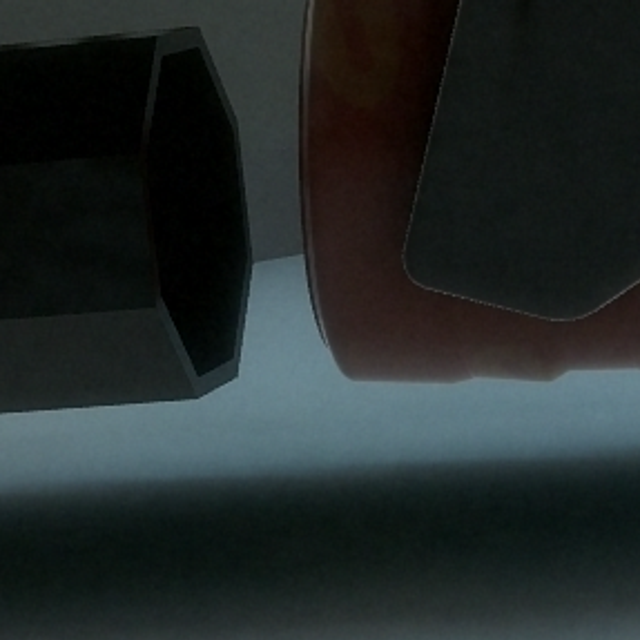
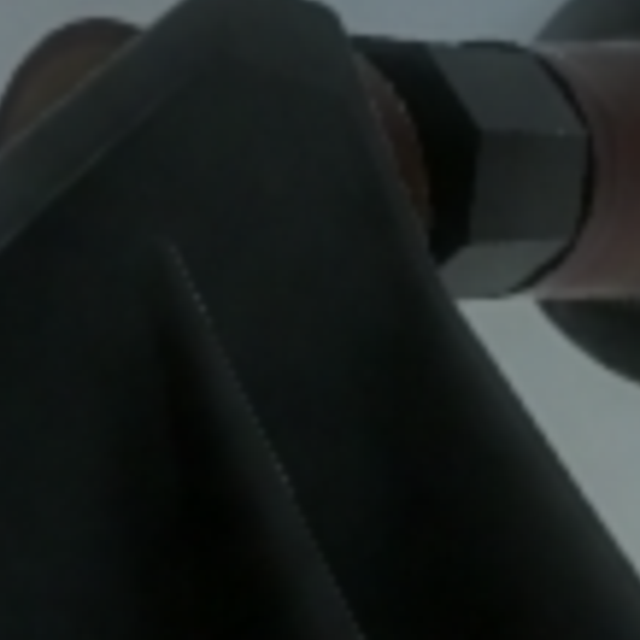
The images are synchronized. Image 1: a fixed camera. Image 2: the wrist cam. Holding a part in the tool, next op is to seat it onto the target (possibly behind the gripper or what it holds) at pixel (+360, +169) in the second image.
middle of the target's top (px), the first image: (198, 210)
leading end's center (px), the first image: (326, 153)
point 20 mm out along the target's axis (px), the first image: (477, 186)
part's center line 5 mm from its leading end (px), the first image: (397, 152)
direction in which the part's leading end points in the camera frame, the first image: [-0.99, 0.00, 0.13]
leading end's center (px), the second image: (304, 209)
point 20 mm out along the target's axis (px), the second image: (223, 169)
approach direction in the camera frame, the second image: [0.64, -0.01, 0.76]
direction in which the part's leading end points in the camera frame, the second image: [0.74, -0.01, 0.67]
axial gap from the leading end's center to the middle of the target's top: 9.1 mm
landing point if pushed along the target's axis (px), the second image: (363, 207)
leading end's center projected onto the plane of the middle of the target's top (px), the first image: (201, 164)
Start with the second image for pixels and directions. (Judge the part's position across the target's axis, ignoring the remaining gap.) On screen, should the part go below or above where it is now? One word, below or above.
above
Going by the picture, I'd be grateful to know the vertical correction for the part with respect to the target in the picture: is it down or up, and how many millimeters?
Up, 3.6 mm
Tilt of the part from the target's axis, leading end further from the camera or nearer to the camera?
nearer
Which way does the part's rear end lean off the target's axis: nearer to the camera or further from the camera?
further
